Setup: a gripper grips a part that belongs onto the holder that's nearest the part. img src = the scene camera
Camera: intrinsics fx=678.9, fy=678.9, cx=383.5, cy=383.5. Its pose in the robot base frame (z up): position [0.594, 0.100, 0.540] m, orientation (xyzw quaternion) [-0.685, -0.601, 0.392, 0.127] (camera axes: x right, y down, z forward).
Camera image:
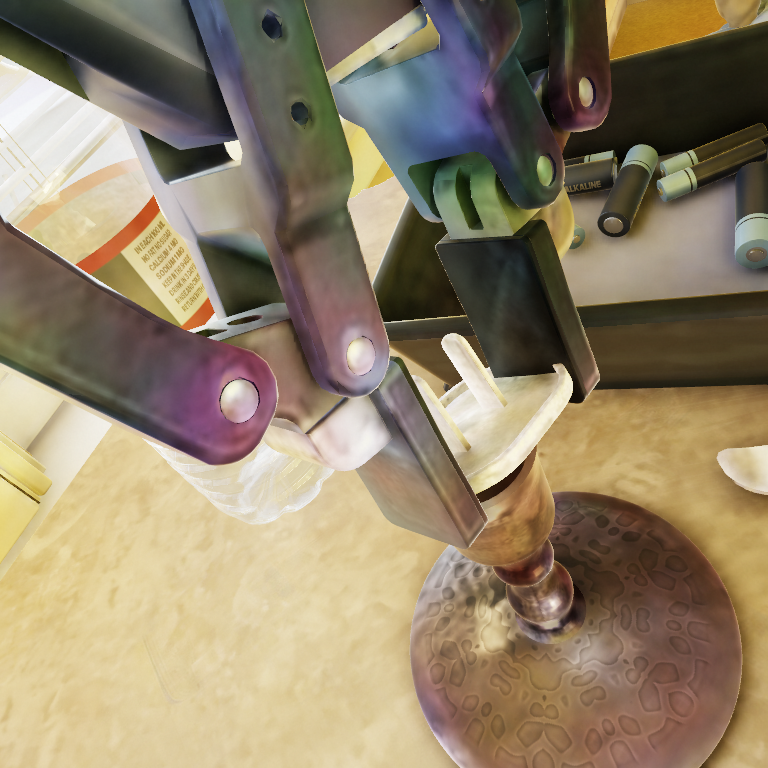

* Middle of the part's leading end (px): x=481, y=432
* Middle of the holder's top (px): x=466, y=452
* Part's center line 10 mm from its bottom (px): x=454, y=393
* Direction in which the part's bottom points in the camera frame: [0.55, 0.77, 0.31]
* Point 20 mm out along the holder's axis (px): x=434, y=391
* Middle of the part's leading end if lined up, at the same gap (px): x=453, y=427
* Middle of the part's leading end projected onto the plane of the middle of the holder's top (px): x=493, y=458
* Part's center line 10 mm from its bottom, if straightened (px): x=465, y=400
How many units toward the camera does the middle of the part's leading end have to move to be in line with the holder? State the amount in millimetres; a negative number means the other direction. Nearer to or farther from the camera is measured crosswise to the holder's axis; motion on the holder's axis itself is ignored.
-4.4
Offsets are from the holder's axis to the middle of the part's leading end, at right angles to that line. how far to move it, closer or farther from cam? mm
farther, 4.4 mm
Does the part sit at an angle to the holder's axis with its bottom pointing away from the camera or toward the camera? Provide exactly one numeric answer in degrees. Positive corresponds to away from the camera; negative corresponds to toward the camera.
-23
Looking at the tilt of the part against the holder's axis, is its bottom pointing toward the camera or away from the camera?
Toward
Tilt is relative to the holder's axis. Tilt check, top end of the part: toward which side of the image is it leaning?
Left
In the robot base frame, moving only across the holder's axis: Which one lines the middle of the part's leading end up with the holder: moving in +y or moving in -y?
-y
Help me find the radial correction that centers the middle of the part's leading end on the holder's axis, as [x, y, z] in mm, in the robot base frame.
[-2.9, -5.6, 0.0]
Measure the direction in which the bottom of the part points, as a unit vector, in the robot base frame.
[0.33, 0.23, -0.92]
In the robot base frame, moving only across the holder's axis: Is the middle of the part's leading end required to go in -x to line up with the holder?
Yes
